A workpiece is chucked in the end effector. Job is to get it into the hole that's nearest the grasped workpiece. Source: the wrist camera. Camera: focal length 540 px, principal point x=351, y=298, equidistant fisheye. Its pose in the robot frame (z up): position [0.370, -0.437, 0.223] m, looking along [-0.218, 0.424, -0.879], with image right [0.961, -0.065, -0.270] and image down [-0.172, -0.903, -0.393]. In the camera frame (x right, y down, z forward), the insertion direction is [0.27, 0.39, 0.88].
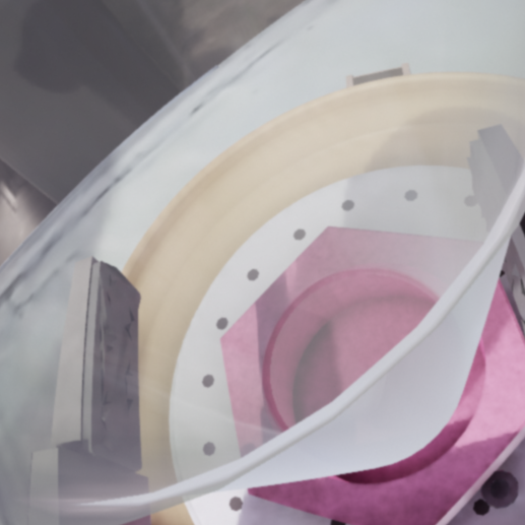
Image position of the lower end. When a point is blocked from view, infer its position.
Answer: x=362, y=364
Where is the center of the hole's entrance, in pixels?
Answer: x=368, y=366
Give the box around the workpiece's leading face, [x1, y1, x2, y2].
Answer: [266, 270, 465, 467]
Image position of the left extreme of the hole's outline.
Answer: x=261, y=374
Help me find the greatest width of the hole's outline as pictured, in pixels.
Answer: 230
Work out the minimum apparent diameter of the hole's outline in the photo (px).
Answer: 213
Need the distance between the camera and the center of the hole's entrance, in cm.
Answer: 14.9 cm
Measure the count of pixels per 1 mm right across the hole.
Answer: 3.6
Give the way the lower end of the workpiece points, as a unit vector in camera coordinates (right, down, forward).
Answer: [0.23, 0.36, 0.90]
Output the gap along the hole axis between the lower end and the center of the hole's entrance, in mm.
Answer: 4.9
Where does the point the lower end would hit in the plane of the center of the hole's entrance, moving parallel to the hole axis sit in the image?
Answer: x=366, y=369
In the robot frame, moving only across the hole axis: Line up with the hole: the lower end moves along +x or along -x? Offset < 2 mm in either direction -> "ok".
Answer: ok
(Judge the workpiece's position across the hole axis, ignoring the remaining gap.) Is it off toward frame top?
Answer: No
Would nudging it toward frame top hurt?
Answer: No
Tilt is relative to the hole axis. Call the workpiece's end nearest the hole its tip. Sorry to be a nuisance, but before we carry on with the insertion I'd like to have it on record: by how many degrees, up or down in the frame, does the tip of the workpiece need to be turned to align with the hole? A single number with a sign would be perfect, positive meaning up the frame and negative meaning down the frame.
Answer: -2°
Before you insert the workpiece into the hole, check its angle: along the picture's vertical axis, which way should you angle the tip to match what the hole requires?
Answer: Down
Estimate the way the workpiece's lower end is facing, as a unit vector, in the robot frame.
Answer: [-0.03, 0.04, -1.00]
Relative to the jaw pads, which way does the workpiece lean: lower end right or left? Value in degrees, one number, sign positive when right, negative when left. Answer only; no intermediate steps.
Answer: 1
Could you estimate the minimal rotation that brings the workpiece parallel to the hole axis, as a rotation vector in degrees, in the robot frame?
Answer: [-2, -2, 0]
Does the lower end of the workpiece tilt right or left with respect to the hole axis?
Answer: left
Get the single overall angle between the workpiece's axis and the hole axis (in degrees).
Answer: 3
